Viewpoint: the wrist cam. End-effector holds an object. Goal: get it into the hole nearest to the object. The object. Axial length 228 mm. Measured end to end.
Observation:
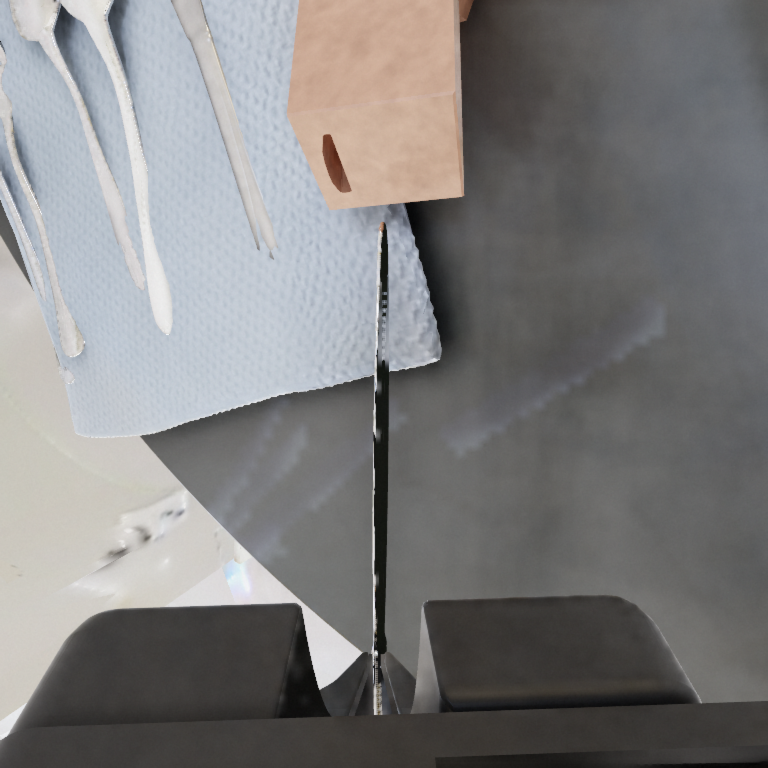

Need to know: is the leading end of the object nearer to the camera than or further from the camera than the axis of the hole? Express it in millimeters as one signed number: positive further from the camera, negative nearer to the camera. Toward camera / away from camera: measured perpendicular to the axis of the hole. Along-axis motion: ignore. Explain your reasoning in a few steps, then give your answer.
Leading end at (382, 221), hole at (333, 165)
Gap along the axis ≈ 7.5 mm
Pushed straight in, it lands at (383, 195)
Its miss has a component of 26.0 px further from the camera
Scale that way ≈ 2.92 px/mm
Offset = 26.0 / 2.92 = 8.9 mm
So: +8.9
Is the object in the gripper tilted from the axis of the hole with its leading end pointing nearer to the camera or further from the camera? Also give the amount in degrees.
Nearer, 31 deg
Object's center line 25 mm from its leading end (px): (381, 327)
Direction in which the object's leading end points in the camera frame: [0.02, -0.98, -0.21]
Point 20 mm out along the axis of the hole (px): (328, 242)
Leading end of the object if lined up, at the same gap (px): (331, 193)
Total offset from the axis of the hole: 14.8 mm
